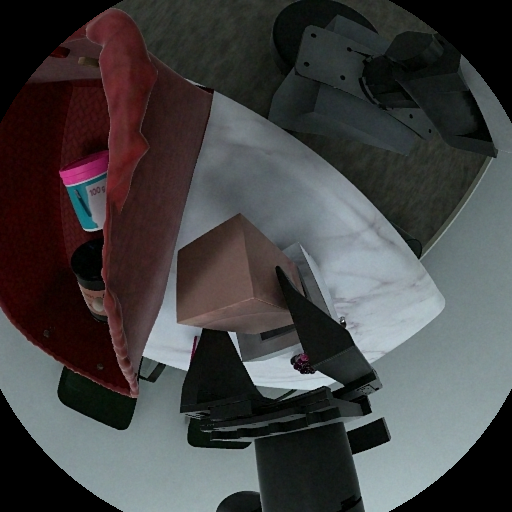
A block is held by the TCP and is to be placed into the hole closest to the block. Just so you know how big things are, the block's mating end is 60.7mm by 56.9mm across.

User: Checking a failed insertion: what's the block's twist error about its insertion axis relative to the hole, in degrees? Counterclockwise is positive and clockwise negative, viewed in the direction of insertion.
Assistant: -6°
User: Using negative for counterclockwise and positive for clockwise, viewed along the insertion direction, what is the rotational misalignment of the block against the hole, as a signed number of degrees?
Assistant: +6°
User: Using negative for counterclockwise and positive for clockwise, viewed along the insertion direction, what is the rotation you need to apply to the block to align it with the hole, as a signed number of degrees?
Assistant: -6°
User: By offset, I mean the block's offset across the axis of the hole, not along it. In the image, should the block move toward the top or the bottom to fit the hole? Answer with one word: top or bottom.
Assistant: bottom
